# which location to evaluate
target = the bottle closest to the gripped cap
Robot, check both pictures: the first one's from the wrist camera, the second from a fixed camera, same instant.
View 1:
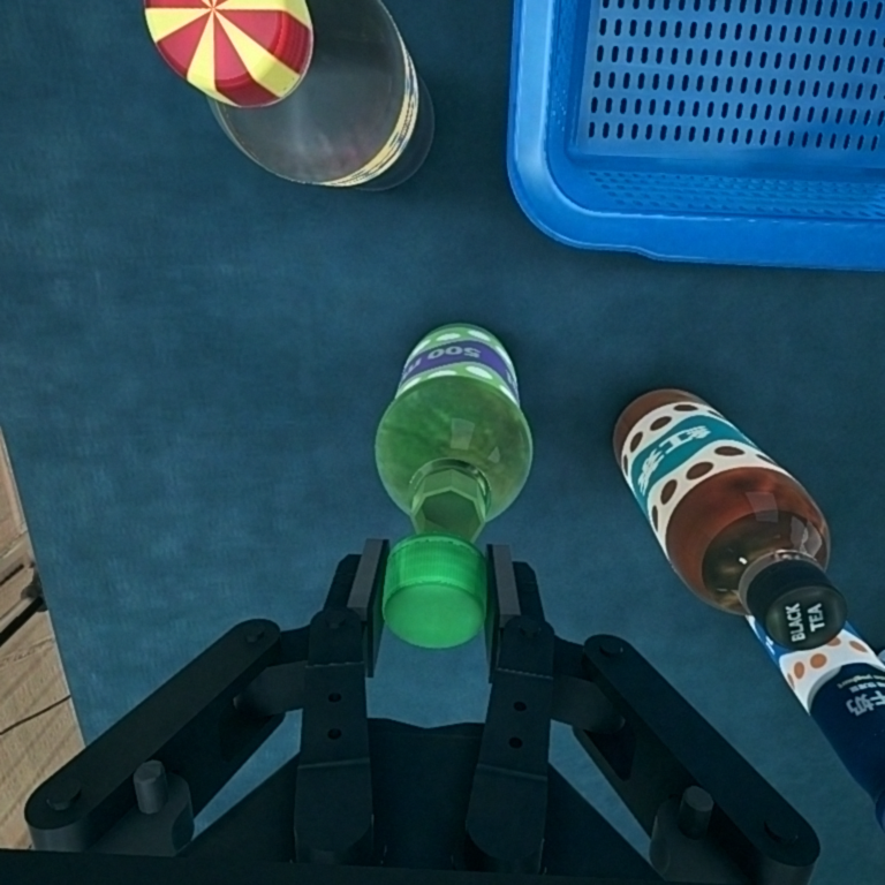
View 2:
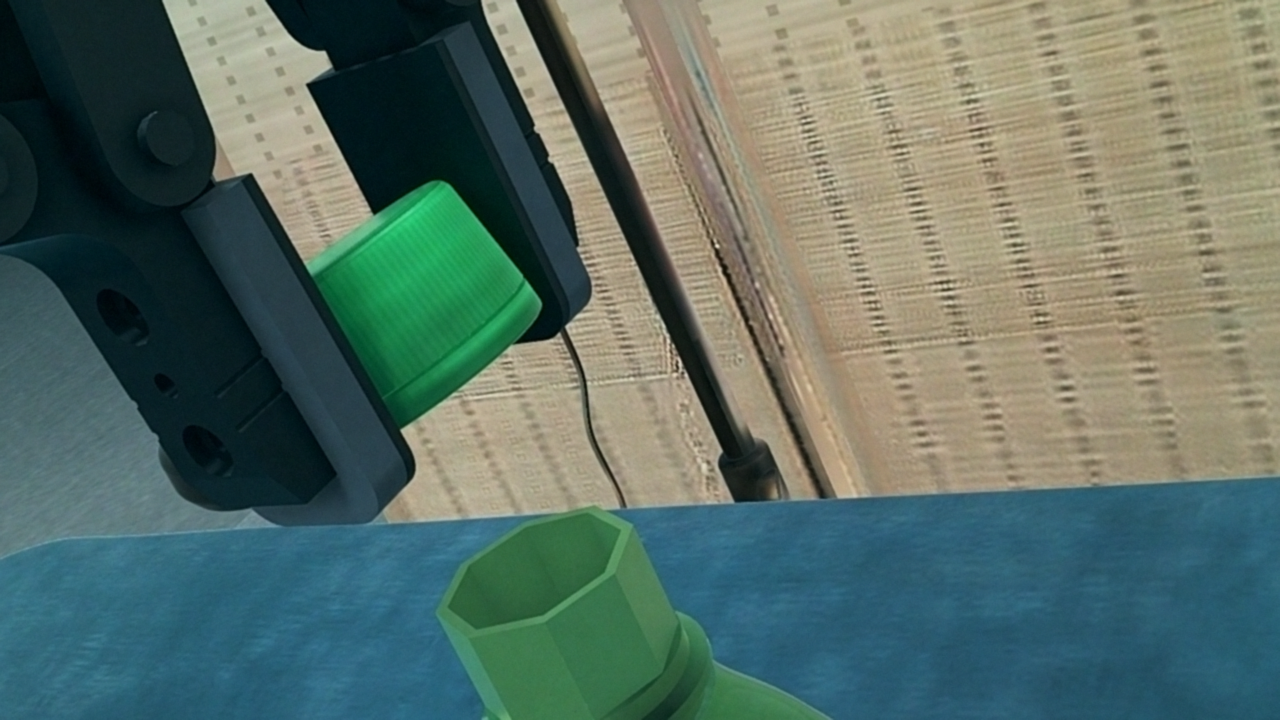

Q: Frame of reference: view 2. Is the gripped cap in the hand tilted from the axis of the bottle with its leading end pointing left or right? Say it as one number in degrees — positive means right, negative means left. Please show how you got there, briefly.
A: Leading end at [433, 381]
10 mm back along its center line: [380, 310]
If it were straight, that would be at [394, 305]
The difference has a component of 15.0 px left
At about 9.0 px/mm, that's 15.0 / 9.0 = 1.7 mm
Its back end leans asin(1.7 / 10) = 10° that way, so its leading end points right
Answer: 10
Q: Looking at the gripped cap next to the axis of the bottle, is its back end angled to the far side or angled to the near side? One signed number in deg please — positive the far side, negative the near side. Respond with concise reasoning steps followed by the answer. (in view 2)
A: If it were straight, the gripped cap would be seen about 71° from end-on
It's seen about 81° from end-on
Its back end leans 81 - 71 = 10° to the far side, so its leading end points to the near side
Answer: 10
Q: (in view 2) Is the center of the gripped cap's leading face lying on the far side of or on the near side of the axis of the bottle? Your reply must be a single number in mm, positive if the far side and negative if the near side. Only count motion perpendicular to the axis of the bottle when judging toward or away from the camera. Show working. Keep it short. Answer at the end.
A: View 2: leading end at [433, 381], bottle at [534, 568]
View 1: leading end at [437, 568], bottle at [447, 520]
Let g be the gap along the axis, d the offset away from view 2's camera, and s the offset to the right in view 2
s ≈ -0.7 mm
In view 2 it looks 24.1 mm out along the axis: 0.89 g + 0.45 d = 24.1
In view 1 it looks -2.0 mm across the axis (right is positive): -0.62 d - 0.78 s = -2.0
Solving: g = 25.0 mm, d = 4.1 mm
Answer: 4.1
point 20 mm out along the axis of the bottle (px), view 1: [445, 550]
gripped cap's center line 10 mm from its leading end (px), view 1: [435, 594]
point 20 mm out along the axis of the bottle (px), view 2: [462, 427]
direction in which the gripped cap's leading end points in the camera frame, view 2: [0.56, 0.80, 0.22]
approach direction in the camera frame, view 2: [0.38, 0.85, 0.37]
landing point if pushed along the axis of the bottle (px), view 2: [522, 557]
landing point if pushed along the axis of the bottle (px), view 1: [441, 529]
